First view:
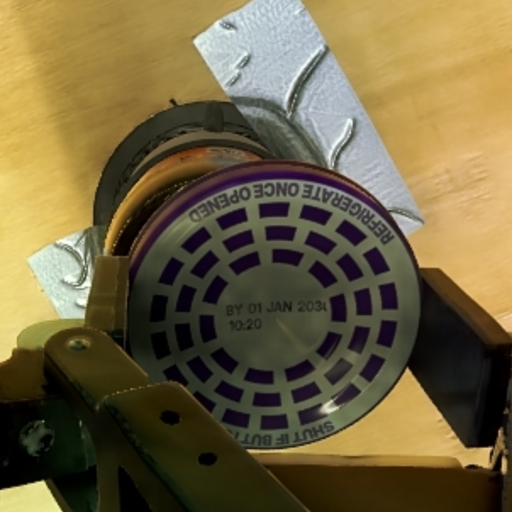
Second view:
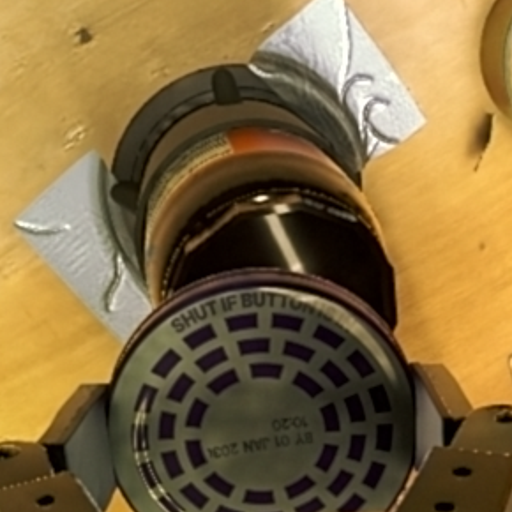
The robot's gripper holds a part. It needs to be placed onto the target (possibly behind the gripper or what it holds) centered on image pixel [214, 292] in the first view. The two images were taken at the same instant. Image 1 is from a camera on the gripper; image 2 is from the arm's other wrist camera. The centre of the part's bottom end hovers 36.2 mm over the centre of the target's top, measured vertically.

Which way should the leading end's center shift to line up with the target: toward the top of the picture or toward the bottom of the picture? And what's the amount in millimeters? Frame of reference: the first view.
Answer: Down, 6.7 mm
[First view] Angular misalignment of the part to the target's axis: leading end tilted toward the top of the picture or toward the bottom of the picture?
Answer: Up
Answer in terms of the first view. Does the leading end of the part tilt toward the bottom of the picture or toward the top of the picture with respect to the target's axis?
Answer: Up
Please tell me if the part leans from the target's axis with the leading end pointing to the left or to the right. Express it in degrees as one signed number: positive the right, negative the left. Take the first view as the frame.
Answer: -4.8
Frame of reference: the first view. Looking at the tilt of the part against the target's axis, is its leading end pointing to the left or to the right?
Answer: Left
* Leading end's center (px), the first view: [267, 303]
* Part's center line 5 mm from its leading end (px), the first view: [271, 312]
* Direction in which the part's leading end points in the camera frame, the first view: [-0.04, -0.30, 0.95]
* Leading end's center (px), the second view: [261, 422]
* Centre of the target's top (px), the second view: [285, 316]
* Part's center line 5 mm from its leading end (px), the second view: [262, 431]
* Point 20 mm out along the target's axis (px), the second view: [298, 352]
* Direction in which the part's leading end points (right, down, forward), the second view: [0.04, -0.22, 0.97]
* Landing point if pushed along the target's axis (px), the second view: [244, 347]
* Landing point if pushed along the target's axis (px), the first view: [255, 269]
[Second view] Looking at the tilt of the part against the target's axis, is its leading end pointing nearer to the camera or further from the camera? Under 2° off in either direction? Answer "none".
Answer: Further
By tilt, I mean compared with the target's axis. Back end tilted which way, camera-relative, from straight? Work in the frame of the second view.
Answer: Toward the camera.
